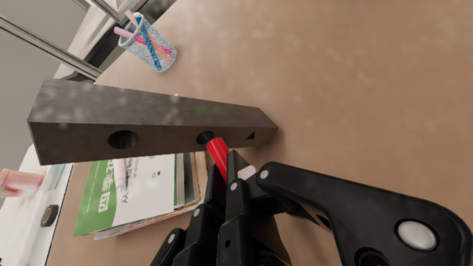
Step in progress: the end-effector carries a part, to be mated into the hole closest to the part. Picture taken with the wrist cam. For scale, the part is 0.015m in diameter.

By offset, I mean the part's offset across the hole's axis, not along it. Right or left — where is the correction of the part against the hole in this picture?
Left
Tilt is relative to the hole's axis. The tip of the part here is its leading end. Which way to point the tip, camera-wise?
Away from the camera.
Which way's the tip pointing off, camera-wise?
Toward the camera.
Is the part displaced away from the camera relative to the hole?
No
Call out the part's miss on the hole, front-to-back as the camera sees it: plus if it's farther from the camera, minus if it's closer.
-3.2 mm
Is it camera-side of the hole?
Yes.
